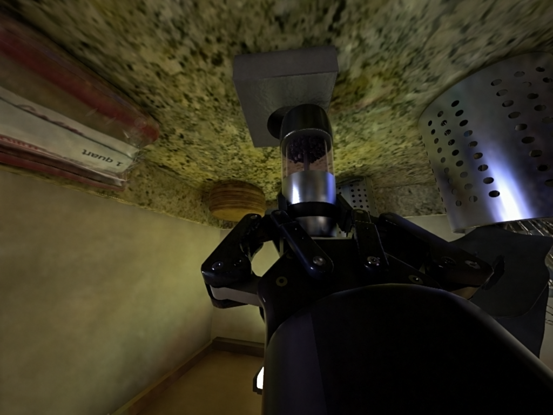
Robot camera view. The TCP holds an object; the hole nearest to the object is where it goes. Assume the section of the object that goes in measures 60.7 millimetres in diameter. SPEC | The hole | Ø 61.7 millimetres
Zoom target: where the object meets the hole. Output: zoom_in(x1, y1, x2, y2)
zoom_in(200, 40, 470, 310)
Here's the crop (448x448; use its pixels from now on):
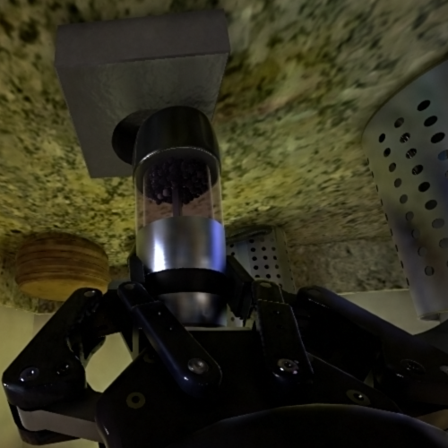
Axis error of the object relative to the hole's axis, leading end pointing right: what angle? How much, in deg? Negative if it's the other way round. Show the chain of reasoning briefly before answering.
Leading end at (173, 137)
50 mm back along its center line: (176, 196)
If it were straight, that would be at (178, 196)
The difference has a component of 1.3 px left
At about 1.51 px/mm, that's 1.3 / 1.51 = 0.9 mm
Its rear end leans asin(0.9 / 50) = 1° that way, so its leading end points right
=> 1
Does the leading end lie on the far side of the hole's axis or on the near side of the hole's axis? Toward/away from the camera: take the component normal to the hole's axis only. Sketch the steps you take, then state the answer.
Leading end at (173, 137), hole at (148, 142)
Gap along the axis ≈ 17.1 mm
Pushed straight in, it lands at (172, 119)
Its miss has a component of 19.5 px to the near side
Scale that way ≈ 1.02 px/mm
Offset = 19.5 / 1.02 = 19.1 mm
=> Near side
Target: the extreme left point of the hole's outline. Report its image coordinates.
(112, 146)
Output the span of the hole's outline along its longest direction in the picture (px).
76 px
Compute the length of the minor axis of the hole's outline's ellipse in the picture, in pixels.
58 px
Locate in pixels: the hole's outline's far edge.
(151, 167)
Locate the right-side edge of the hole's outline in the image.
(186, 137)
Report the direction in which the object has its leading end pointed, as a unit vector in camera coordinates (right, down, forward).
[0.01, -0.96, 0.29]
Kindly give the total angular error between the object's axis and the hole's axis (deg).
1°
